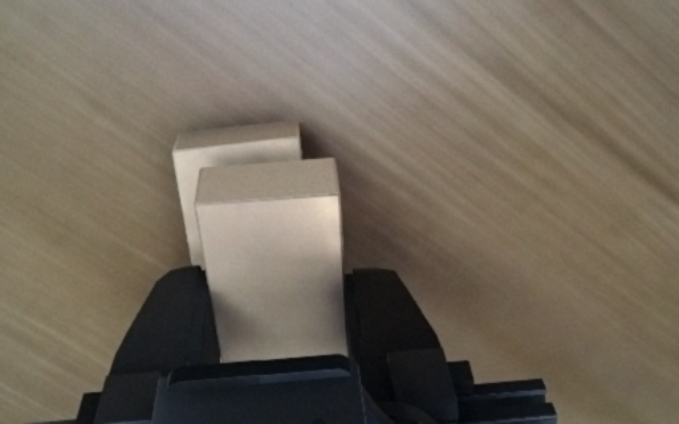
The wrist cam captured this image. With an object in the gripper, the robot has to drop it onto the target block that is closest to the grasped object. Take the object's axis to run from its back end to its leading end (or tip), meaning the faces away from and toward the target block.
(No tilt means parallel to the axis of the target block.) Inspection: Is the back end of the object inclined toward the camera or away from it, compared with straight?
The back end is inclined 10° away from the camera.
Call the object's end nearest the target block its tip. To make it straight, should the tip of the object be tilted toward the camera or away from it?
The tip should be tilted 10° away from the camera.
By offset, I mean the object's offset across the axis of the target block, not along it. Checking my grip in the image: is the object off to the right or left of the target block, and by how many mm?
Right, 6.5 mm
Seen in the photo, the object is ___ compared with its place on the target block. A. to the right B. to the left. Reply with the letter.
A
